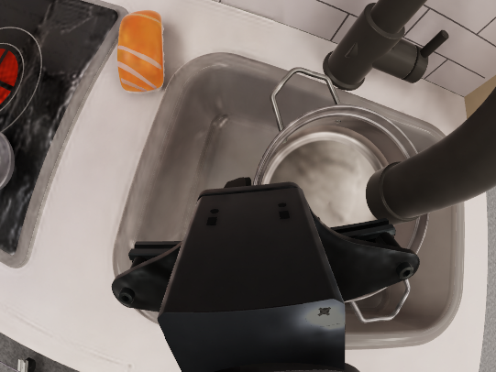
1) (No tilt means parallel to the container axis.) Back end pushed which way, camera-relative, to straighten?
Away from the camera.

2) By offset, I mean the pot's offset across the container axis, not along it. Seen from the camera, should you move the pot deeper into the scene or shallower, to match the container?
Deeper

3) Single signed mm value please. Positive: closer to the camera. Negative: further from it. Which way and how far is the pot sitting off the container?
10.7

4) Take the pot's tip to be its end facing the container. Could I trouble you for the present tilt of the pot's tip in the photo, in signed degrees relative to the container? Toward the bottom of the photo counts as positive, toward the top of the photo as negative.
-11°

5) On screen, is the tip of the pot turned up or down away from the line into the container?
up

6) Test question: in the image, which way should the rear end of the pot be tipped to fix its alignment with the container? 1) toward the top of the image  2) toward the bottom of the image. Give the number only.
1
